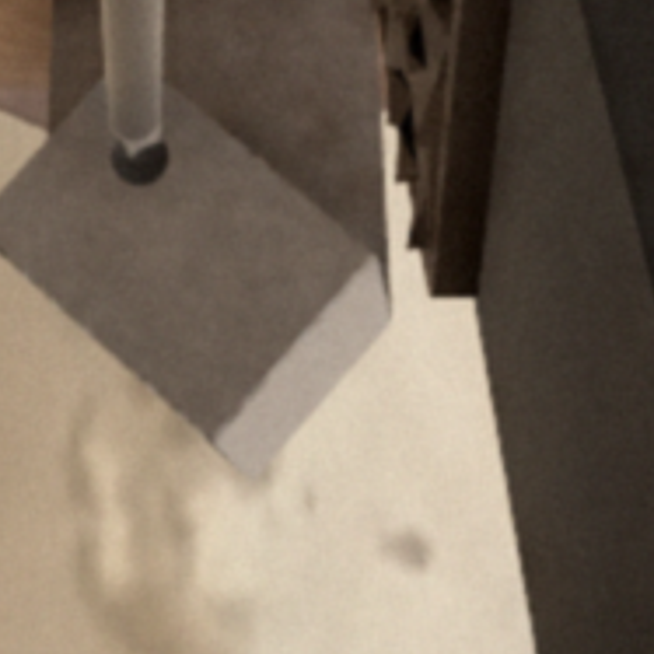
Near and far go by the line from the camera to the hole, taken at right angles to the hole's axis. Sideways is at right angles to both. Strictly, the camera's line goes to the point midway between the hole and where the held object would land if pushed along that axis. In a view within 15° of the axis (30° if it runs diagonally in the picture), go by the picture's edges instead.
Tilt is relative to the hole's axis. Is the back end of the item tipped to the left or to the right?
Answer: right
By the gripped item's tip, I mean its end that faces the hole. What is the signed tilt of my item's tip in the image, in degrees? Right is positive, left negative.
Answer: -7°
